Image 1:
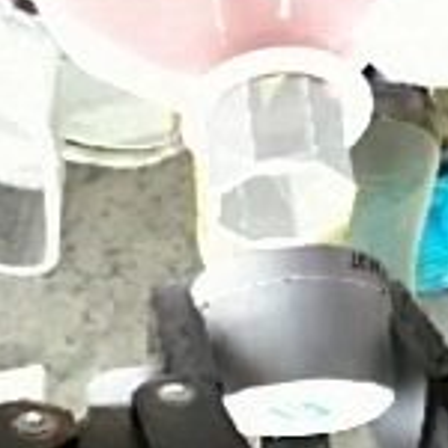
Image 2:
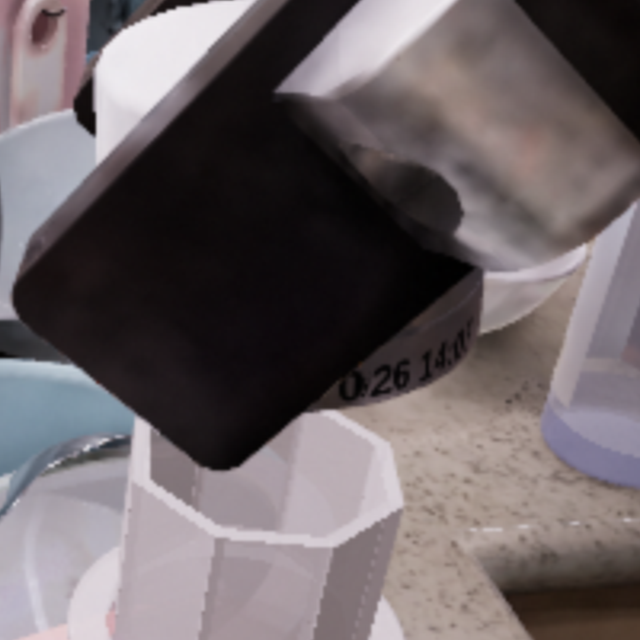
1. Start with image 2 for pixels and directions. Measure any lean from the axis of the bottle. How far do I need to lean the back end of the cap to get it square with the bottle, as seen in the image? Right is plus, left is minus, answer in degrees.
8°
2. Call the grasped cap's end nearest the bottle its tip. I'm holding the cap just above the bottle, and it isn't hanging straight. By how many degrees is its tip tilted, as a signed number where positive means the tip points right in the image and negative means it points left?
8°
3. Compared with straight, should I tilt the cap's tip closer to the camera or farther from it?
Closer to the camera.
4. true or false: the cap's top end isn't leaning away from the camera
true
